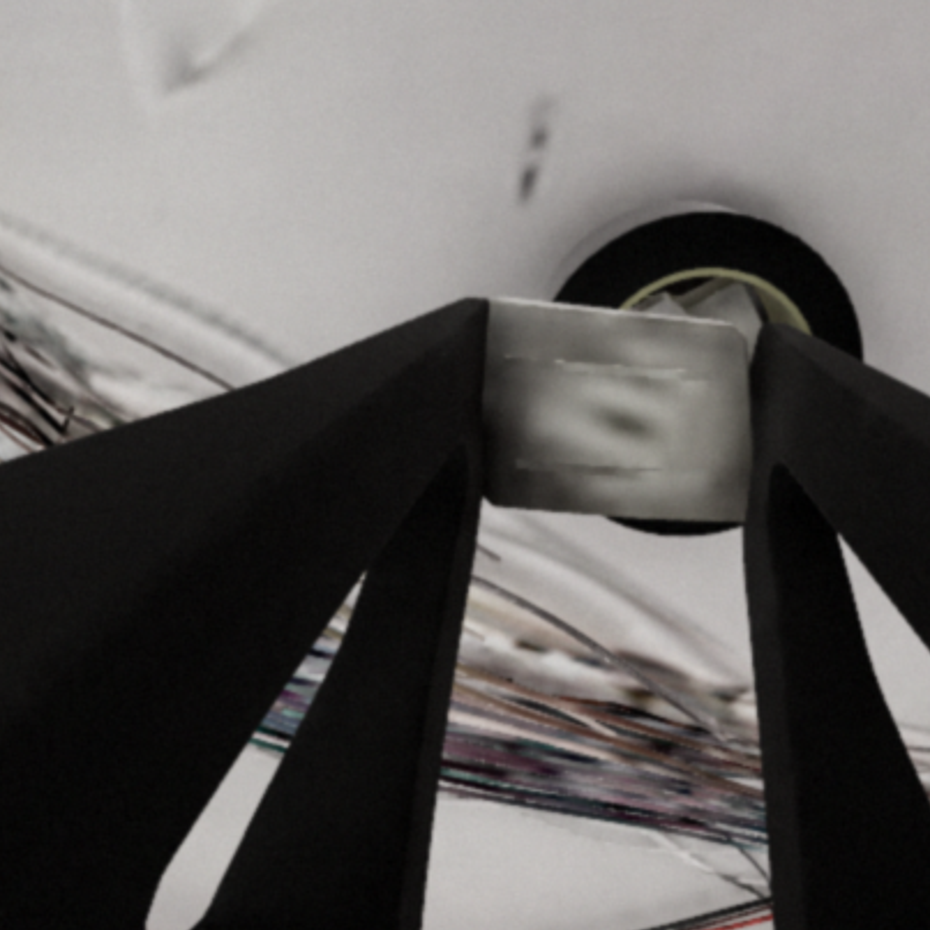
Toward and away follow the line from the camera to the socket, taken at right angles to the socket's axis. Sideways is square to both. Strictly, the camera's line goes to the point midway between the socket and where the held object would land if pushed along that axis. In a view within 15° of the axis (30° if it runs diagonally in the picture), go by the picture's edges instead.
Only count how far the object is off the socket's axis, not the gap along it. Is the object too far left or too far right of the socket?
left
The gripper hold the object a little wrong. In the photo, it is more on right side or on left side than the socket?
Left side
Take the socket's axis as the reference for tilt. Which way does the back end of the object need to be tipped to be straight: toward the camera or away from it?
The back end needs to be tipped away from the camera.
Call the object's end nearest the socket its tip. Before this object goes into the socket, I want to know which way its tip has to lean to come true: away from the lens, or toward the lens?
Toward the lens
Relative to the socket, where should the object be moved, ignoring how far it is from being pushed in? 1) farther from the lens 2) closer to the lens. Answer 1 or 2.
1
